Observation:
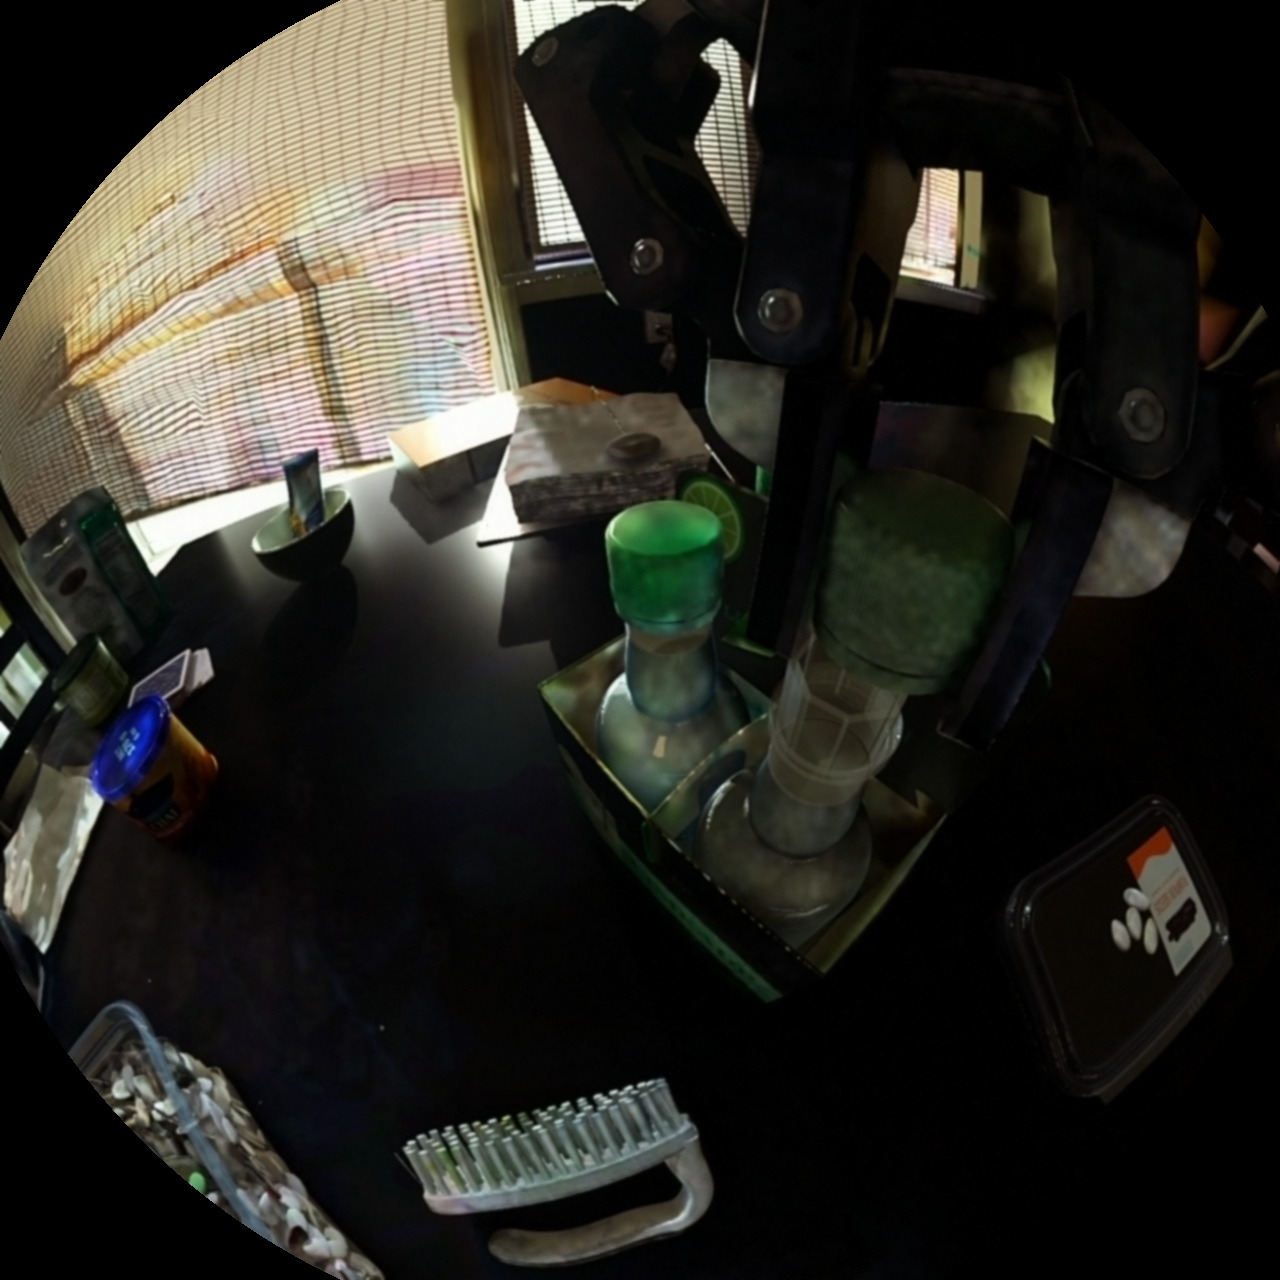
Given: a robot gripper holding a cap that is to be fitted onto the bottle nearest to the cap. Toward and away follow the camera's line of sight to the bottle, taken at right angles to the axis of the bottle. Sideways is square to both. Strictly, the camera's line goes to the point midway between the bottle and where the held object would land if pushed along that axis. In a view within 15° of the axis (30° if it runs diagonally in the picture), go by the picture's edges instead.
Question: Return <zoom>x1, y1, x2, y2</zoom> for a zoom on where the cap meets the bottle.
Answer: <zoom>750, 450, 1110, 810</zoom>
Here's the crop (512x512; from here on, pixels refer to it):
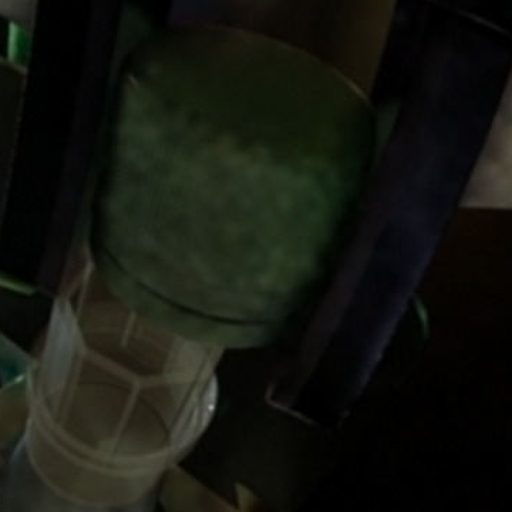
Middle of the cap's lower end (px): (204, 255)
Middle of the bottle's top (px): (145, 314)
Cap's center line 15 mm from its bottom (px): (244, 130)
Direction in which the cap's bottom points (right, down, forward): [0.08, 0.72, 0.69]
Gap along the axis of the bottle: 9.4 mm
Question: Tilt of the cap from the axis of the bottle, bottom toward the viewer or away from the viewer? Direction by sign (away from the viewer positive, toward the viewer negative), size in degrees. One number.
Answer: 0
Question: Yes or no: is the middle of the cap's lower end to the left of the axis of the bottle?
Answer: No
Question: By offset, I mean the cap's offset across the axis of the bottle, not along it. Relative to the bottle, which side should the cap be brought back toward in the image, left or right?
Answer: Left
